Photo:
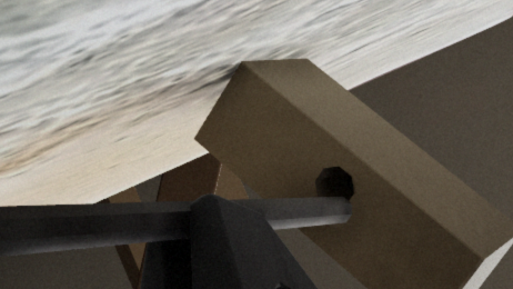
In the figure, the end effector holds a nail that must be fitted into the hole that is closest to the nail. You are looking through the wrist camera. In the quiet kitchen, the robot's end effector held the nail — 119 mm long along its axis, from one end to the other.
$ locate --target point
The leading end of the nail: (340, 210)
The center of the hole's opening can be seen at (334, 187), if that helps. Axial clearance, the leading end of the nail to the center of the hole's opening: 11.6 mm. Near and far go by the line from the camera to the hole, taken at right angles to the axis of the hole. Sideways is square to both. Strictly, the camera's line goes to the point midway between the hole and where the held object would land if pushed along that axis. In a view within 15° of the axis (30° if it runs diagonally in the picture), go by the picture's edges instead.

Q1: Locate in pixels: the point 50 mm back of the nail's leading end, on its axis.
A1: (217, 217)
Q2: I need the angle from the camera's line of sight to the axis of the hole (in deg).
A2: 25°
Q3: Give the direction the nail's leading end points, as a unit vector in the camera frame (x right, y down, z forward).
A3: [0.35, 0.07, 0.93]
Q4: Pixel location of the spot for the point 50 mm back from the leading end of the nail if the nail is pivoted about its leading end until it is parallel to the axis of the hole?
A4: (203, 264)
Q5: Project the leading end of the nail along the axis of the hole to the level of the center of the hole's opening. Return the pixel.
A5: (363, 200)
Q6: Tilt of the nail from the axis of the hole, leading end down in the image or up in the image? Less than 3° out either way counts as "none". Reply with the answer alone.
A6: down
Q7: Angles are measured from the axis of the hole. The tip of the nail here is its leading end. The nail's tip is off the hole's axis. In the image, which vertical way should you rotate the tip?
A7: Up
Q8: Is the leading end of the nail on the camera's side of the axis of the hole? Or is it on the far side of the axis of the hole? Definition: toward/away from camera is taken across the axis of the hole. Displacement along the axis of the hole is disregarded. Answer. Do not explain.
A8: camera's side
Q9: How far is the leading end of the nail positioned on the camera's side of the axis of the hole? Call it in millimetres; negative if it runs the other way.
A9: 5
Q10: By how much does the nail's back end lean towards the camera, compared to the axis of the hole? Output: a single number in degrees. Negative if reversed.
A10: 5
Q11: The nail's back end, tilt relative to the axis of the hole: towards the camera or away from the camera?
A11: towards
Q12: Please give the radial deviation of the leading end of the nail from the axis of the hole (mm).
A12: 7 mm
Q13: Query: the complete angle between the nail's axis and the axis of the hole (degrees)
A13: 8°
